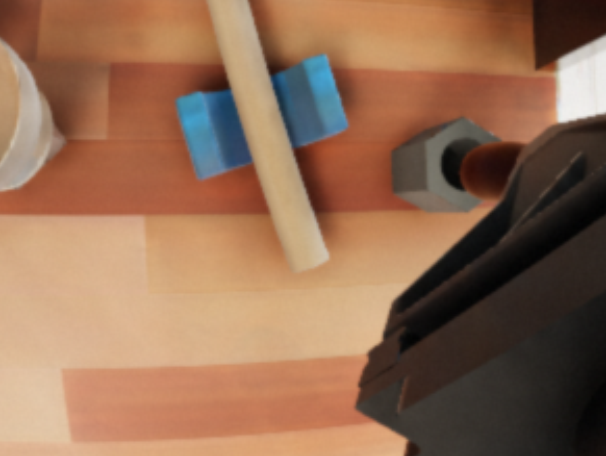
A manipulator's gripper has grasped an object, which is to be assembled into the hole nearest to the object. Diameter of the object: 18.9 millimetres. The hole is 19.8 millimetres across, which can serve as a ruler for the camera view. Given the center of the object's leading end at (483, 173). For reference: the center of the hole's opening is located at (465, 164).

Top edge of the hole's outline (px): (461, 137)
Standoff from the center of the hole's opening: 26 mm
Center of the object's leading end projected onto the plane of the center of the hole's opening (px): (455, 176)
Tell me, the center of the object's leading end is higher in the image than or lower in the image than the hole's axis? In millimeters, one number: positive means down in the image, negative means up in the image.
4
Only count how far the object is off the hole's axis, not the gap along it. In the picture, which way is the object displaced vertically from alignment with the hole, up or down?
Down
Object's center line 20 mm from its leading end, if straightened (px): (509, 169)
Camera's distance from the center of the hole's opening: 25.1 cm
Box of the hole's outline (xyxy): [440, 137, 490, 191]
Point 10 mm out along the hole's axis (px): (476, 162)
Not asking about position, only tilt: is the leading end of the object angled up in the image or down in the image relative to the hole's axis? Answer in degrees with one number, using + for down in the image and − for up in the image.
-2
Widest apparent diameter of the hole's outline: 54 px
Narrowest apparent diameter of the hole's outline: 49 px
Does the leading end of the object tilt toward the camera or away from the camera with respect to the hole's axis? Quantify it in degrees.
Away, 2°
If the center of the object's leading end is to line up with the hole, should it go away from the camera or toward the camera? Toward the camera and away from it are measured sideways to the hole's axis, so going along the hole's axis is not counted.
Away
